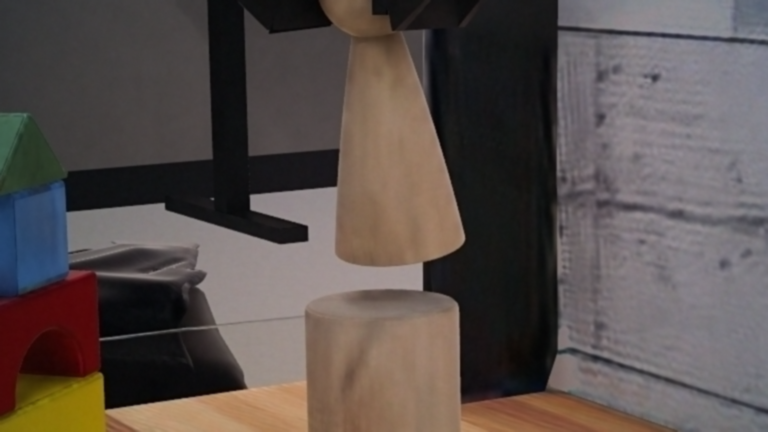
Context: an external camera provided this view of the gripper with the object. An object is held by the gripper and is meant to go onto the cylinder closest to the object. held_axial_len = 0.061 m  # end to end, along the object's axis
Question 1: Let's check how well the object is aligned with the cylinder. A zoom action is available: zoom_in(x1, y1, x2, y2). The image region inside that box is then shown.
zoom_in(180, 0, 600, 420)
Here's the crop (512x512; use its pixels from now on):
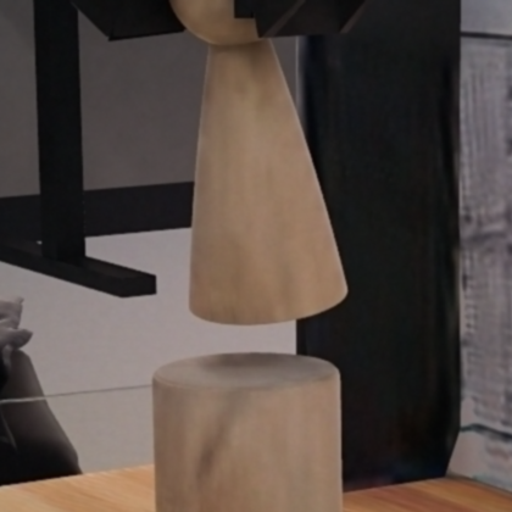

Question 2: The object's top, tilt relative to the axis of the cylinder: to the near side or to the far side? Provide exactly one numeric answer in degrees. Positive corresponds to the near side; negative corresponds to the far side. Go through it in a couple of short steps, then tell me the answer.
If it were straight, the object would be seen about 81° from end-on
It's seen about 72° from end-on
Its top leans 81 - 72 = 9° to the near side, so its bottom points to the far side
=> +9

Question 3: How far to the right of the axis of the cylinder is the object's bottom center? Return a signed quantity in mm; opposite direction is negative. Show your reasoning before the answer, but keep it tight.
Bottom at [268, 298], cylinder at [245, 368]
Gap along the axis ≈ 9.5 mm
Pushed straight on, it lands at [269, 359]
Its miss has a component of 23.9 px right
Scale that way ≈ 6.46 px/mm
Offset = 23.9 / 6.46 = 3.7 mm
=> +3.7

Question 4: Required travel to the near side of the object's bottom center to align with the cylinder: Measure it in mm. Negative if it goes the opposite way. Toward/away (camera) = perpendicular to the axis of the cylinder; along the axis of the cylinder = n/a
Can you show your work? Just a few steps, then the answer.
Bottom at [268, 298], cylinder at [245, 368]
Gap along the axis ≈ 9.5 mm
Pushed straight on, it lands at [269, 359]
Its miss has a component of 8.4 px to the far side
Scale that way ≈ 1.23 px/mm
Offset = 8.4 / 1.23 = 6.8 mm
=> +6.8
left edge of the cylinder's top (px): [151, 369]
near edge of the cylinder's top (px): [245, 386]
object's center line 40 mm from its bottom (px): [240, 47]
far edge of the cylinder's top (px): [245, 350]
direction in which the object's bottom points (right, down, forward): [0.11, 0.95, 0.29]
